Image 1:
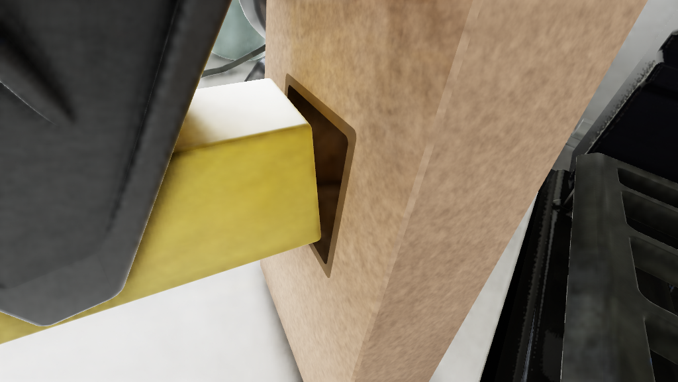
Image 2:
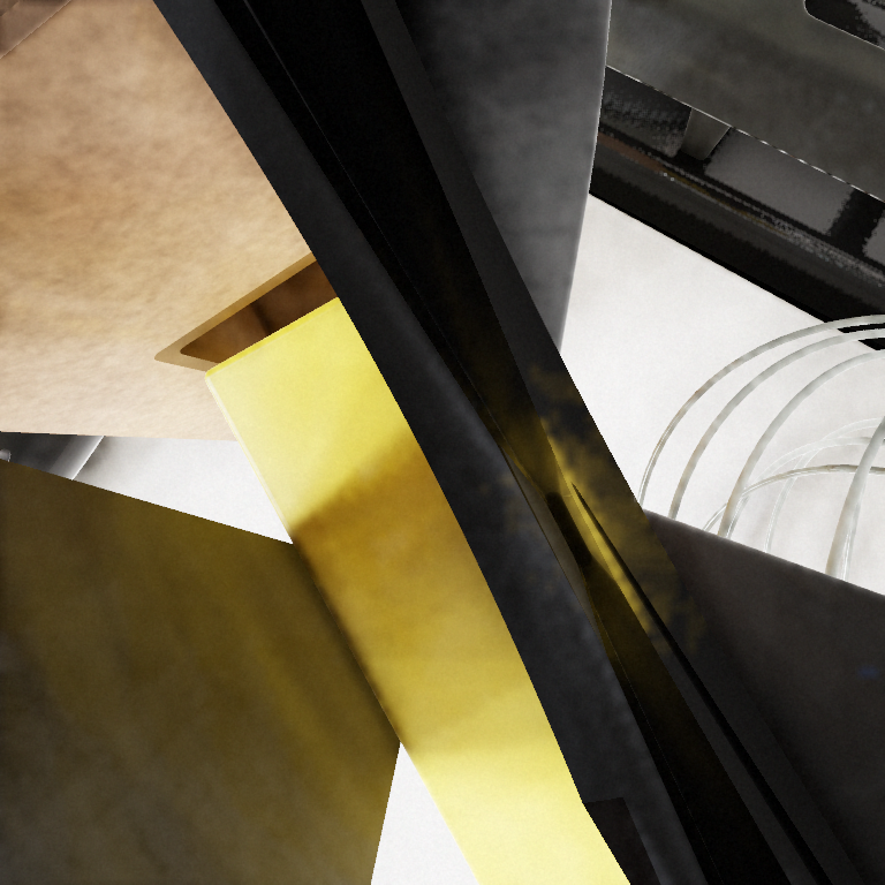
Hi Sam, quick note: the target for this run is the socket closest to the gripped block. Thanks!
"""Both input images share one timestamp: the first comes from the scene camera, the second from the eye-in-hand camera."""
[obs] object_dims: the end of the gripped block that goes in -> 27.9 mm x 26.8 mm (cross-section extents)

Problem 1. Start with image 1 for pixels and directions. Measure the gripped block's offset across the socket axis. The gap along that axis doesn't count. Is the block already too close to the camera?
Yes
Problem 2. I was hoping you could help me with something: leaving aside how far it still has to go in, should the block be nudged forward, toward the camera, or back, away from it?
back
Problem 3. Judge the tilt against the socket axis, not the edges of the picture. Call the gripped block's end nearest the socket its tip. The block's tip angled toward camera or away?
toward
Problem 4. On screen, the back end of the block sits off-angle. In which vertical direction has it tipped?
Down
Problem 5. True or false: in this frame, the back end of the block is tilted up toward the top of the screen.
False
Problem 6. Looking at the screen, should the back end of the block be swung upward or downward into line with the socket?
upward
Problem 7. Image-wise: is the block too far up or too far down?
Too far up
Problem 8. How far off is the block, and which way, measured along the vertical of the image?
3 mm toward the top
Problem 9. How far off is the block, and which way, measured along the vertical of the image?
3 mm toward the top
